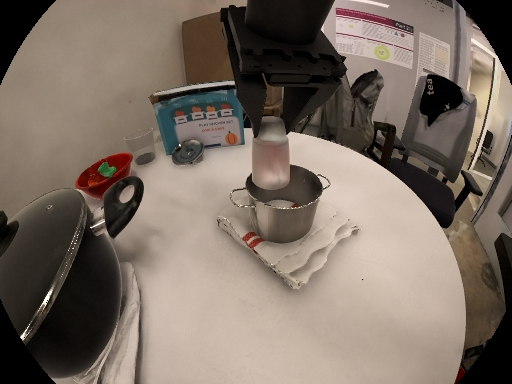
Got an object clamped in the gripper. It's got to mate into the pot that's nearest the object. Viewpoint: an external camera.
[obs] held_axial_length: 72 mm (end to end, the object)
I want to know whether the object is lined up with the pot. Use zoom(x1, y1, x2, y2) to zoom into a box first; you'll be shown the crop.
zoom(160, 50, 350, 240)
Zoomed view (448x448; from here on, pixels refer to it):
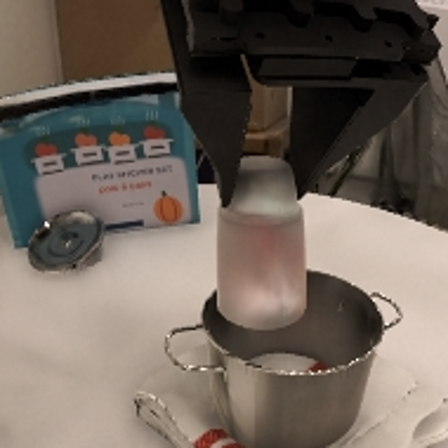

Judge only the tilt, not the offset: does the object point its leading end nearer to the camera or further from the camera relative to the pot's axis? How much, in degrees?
further, 2°

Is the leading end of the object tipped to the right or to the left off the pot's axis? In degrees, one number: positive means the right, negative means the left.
-1

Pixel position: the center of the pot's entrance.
[293, 312]

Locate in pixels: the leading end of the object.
[261, 303]

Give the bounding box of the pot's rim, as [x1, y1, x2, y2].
[205, 271, 380, 371]

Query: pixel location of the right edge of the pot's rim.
[380, 317]

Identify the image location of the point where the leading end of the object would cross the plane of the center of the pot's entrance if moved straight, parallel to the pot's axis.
[261, 312]
